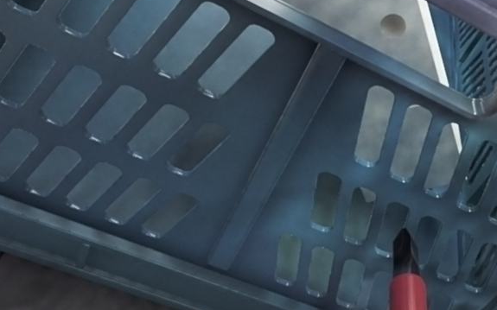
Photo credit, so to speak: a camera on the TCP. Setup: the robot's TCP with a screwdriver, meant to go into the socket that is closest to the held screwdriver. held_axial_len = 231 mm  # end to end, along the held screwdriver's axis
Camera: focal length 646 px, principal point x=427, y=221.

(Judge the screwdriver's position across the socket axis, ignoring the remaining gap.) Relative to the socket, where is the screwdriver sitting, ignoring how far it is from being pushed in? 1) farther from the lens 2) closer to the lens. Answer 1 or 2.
1
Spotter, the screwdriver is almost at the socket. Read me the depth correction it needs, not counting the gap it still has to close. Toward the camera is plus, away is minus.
+2 mm
